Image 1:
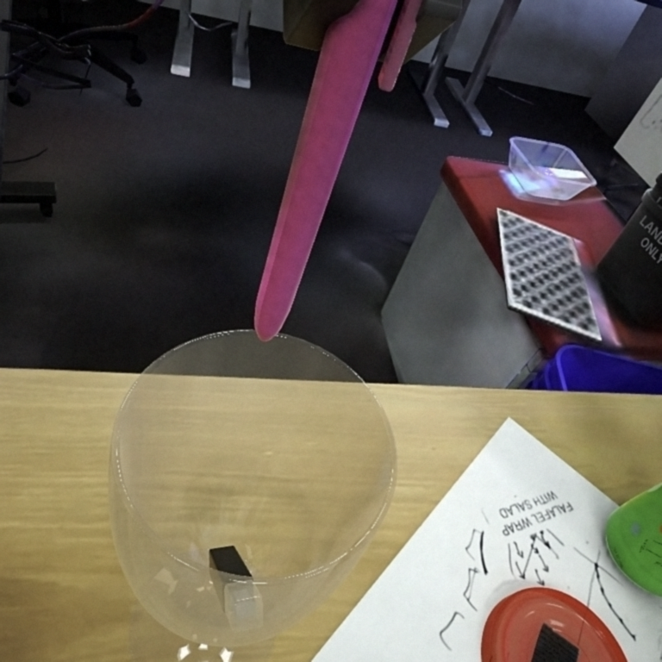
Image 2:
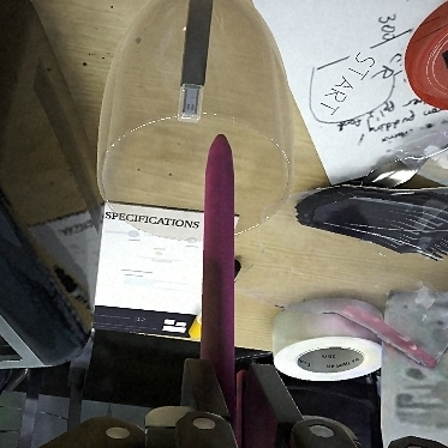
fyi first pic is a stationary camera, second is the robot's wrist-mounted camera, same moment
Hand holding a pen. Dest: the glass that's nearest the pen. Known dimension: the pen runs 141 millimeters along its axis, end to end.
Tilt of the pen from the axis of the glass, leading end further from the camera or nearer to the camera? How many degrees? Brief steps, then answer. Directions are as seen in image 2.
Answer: If it were straight, the pen would be seen about 45° from end-on
It's seen about 50° from end-on
Its tail end leans 50 - 45 = 5° further from the camera, so its leading end points nearer to the camera
Answer: 5° nearer
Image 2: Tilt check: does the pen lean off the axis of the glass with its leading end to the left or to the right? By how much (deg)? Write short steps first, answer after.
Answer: Leading end at [221, 134]
50 mm back along its center line: [219, 259]
If it were straight, that would be at [222, 252]
The difference has a component of 2.6 px to the left
At about 3.2 px/mm, that's 2.6 / 3.2 = 0.8 mm
Its tail end leans asin(0.8 / 50) = 1° that way, so its leading end points to the right
Answer: 1° right
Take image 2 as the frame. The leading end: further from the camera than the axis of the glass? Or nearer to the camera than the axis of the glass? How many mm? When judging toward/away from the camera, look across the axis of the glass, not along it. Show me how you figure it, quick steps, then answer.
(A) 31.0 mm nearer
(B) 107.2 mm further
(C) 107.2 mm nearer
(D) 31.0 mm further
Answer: Image 2: leading end at [221, 134], glass at [193, 186]
Image 1: leading end at [263, 339], glass at [264, 434]
Let g be the gap along the axis, d the offset away from image 2's camera, and s the offset to the right in image 2
s ≈ 10.0 mm
In image 2 it looks -18.0 mm out along the axis: 0.77 g + 0.64 d - 0.02 s = -18.0
In image 1 it looks 27.9 mm out along the axis: 0.53 g - 0.7 d + 0.48 s = 27.9
Solving: g = 2.6 mm, d = -31.0 mm
Answer: A
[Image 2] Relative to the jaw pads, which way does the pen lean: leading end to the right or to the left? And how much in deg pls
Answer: 0°
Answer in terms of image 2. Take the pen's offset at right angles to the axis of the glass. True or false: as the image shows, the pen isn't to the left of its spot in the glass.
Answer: True
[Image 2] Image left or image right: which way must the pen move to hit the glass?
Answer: Image left
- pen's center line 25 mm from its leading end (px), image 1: [279, 286]
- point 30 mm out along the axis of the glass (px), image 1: [285, 368]
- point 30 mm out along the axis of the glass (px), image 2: [192, 247]
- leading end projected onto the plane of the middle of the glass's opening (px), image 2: [220, 129]
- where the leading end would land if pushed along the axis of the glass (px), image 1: [262, 344]
